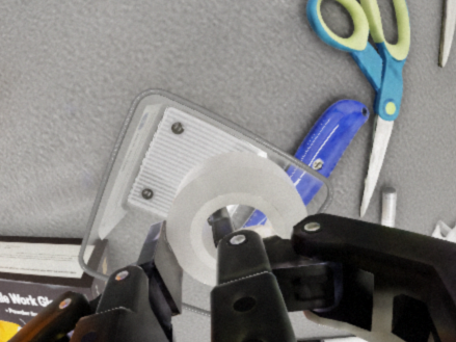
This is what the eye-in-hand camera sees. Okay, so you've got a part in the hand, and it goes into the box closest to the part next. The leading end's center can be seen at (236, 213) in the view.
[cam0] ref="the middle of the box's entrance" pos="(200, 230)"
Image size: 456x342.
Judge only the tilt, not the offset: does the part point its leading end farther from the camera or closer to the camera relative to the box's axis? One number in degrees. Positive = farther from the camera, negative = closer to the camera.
0
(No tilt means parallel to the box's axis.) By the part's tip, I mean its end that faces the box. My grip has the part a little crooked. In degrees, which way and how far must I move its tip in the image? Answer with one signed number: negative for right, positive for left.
7°
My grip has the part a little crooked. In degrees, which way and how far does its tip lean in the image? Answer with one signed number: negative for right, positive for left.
-7°
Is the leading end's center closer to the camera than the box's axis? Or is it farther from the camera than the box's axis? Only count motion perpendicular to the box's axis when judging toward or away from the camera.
closer
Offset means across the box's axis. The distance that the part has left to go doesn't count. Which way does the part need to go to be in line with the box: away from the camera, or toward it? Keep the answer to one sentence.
It needs to go away from the camera.
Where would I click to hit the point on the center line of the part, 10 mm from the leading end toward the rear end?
(237, 224)
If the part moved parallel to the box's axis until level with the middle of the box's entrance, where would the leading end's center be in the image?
(235, 207)
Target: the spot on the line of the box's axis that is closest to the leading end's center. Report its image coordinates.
(200, 236)
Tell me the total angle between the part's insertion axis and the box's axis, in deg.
7 degrees
